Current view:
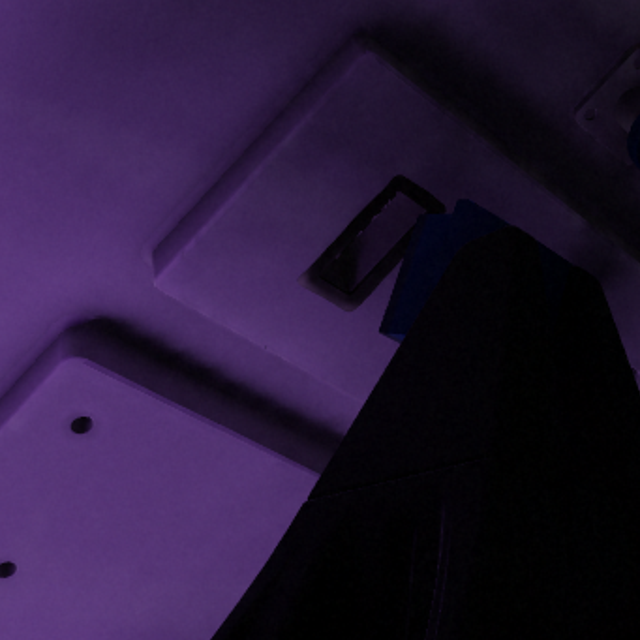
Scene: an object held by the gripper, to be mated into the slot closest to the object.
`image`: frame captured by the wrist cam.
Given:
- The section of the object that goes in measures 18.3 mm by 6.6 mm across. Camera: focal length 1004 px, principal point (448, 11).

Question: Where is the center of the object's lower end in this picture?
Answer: (414, 280)
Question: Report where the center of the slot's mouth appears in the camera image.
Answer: (374, 244)
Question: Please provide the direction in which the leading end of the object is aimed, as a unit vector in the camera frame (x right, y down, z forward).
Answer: [-0.66, 0.17, 0.73]
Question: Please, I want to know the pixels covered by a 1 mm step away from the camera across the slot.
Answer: 5.0
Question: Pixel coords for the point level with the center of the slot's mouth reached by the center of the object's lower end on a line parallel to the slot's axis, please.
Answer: (387, 222)
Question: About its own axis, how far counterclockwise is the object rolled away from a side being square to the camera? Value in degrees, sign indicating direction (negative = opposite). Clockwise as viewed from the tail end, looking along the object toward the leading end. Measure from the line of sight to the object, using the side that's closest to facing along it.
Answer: -20.9
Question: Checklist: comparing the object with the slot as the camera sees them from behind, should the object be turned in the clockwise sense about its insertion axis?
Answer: Yes
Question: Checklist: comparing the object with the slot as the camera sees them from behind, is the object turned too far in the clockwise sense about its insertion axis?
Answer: No
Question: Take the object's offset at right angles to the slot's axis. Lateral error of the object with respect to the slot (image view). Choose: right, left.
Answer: Right
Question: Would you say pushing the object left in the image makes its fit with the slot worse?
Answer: No
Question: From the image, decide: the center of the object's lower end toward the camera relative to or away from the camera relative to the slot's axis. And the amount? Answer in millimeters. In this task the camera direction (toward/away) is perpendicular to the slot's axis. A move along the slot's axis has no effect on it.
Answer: toward, 2.8 mm
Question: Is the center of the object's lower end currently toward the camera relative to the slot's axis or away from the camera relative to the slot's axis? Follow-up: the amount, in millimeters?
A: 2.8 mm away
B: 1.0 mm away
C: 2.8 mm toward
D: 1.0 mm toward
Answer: C
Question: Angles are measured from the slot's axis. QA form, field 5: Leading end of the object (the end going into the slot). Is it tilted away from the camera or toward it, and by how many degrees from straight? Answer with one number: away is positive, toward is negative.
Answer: 19.2°
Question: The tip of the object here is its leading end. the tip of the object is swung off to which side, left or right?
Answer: left
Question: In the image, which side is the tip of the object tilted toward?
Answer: Left
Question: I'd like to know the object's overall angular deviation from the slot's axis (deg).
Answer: 38.1°
